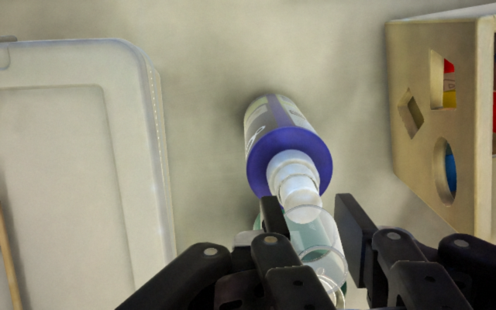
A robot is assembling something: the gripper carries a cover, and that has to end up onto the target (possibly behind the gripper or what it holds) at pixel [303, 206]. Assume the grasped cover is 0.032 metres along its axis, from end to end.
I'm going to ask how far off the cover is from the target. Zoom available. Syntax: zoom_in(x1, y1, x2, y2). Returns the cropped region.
zoom_in(230, 130, 410, 310)
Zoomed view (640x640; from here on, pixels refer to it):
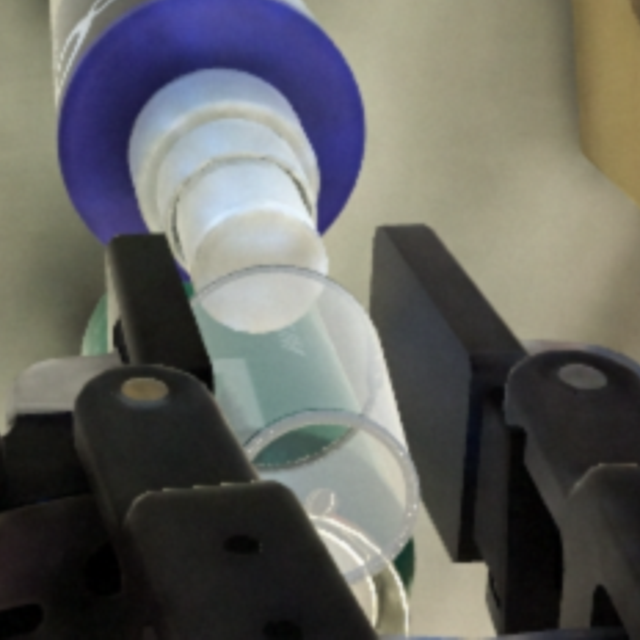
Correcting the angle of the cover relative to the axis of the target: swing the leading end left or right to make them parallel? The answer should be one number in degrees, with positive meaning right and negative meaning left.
1
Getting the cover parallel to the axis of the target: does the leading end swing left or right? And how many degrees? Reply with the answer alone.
right, 1 degree
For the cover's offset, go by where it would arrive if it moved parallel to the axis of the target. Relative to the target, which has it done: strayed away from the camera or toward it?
away
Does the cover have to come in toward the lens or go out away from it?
in
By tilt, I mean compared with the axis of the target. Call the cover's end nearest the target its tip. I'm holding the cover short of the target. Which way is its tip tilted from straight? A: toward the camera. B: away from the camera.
B
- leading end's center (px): [270, 368]
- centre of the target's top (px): [260, 273]
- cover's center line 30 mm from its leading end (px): [319, 496]
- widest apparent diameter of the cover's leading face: 224 px
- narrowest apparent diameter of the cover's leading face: 206 px
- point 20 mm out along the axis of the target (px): [286, 344]
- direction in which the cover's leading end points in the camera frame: [-0.02, -0.22, 0.98]
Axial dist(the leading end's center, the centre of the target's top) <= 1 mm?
no
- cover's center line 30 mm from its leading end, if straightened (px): [318, 515]
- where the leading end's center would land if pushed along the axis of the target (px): [245, 295]
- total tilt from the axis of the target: 4 degrees
